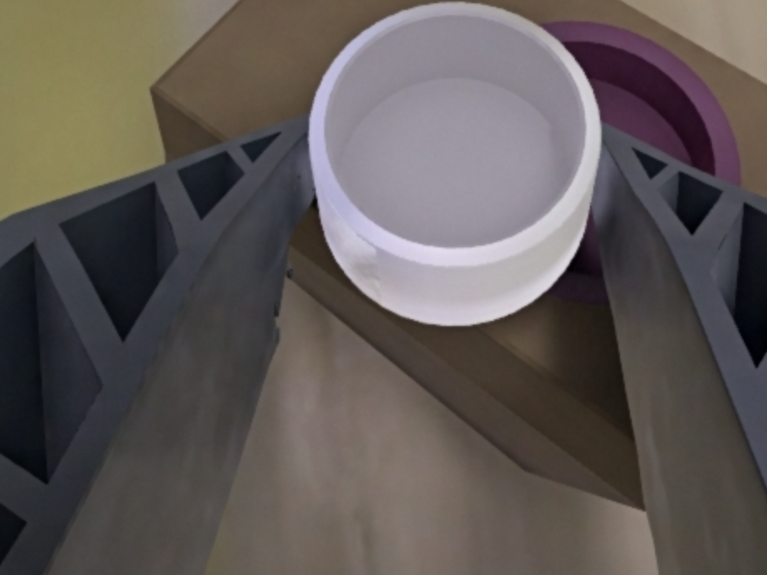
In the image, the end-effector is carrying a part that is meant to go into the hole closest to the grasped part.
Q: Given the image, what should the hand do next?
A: Tilt the part's tail end 3 degrees right, pivoting on its leading end. Move the part 13 mm right and 15 mm away from the camera. Then push it straight in.
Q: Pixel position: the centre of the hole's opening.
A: (590, 149)
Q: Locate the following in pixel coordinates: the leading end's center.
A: (454, 190)
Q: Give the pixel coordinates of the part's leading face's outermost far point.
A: (485, 76)
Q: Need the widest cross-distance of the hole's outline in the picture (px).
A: 258 px
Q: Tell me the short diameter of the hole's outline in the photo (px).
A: 226 px
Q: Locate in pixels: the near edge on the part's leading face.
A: (417, 325)
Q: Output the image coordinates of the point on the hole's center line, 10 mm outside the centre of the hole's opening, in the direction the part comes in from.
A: (603, 106)
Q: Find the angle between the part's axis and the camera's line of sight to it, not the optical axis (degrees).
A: 26 degrees
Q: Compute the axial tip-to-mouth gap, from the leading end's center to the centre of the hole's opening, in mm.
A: 12 mm
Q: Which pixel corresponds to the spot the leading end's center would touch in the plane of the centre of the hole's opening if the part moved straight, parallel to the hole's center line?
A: (447, 241)
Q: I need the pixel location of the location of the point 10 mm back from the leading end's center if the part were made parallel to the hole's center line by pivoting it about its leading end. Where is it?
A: (460, 143)
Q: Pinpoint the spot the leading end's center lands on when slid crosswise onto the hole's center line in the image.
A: (606, 96)
